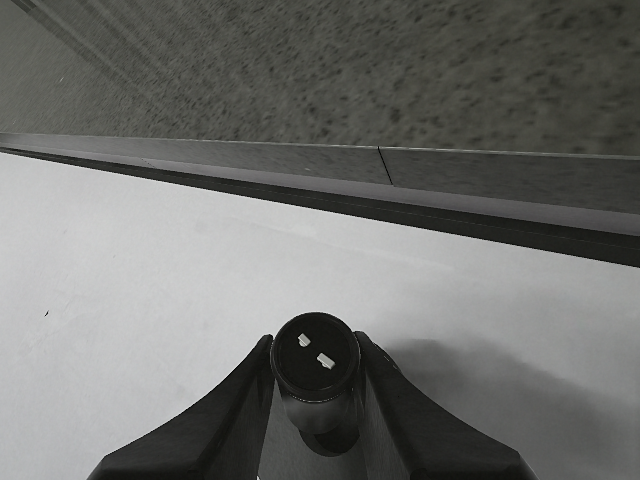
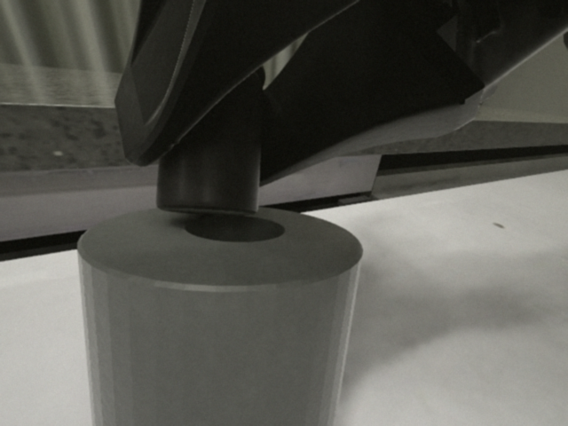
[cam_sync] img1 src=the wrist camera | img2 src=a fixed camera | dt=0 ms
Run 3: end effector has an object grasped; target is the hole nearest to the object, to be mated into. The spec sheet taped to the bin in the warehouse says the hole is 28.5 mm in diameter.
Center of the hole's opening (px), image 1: [329, 414]
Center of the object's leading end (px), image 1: [316, 396]
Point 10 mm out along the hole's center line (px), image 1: [325, 412]
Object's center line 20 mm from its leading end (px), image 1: [315, 378]
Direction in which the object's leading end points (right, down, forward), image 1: [0.00, 0.72, 0.69]
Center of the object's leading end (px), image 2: [209, 212]
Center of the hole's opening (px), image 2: [236, 226]
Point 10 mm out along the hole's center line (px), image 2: [238, 192]
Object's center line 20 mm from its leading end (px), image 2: [213, 145]
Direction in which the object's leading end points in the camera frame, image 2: [-0.04, 1.00, -0.07]
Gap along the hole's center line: 3.4 mm
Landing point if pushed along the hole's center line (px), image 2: [209, 224]
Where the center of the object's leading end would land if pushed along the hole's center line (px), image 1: [317, 397]

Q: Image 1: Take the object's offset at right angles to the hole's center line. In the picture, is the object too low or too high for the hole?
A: It's too high in the picture.

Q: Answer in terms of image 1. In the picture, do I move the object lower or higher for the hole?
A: Move it lower in the picture.

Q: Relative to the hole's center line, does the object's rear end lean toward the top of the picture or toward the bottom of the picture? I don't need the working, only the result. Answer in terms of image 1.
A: Up

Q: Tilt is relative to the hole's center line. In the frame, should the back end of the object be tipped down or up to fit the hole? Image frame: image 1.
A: down
